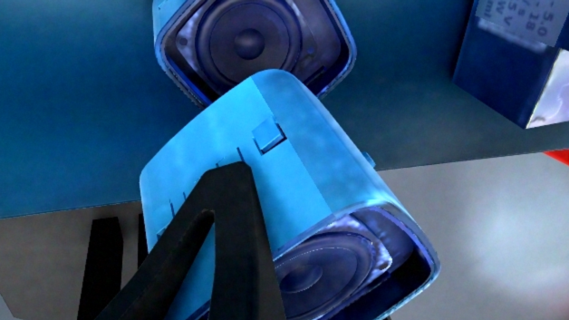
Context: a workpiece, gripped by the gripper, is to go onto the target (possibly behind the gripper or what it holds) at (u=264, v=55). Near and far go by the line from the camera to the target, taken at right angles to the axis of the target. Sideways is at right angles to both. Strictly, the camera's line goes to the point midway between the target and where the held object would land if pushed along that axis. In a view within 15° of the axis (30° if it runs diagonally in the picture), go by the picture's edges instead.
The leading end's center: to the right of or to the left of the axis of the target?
Left

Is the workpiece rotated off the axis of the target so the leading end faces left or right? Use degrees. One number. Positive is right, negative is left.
-2

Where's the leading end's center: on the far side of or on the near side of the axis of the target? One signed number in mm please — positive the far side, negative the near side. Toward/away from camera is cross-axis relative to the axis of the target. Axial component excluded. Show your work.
Leading end at [255, 168], target at [264, 55]
Gap along the axis ≈ 33.6 mm
Pushed straight on, it lands at [239, 127]
Its miss has a component of 52.8 px to the far side
Scale that way ≈ 1.98 px/mm
Offset = 52.8 / 1.98 = 26.7 mm
Answer: 26.7

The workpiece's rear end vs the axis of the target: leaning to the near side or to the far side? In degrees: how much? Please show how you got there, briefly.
Leading end at [255, 168]
50 mm back along its center line: [302, 268]
If it were straight, that would be at [291, 262]
The difference has a component of 11.8 px to the far side
At about 1.96 px/mm, that's 11.8 / 1.96 = 6.0 mm
Its rear end leans asin(6.0 / 50) = 7° that way, so its leading end points to the near side
Answer: 7° to the far side
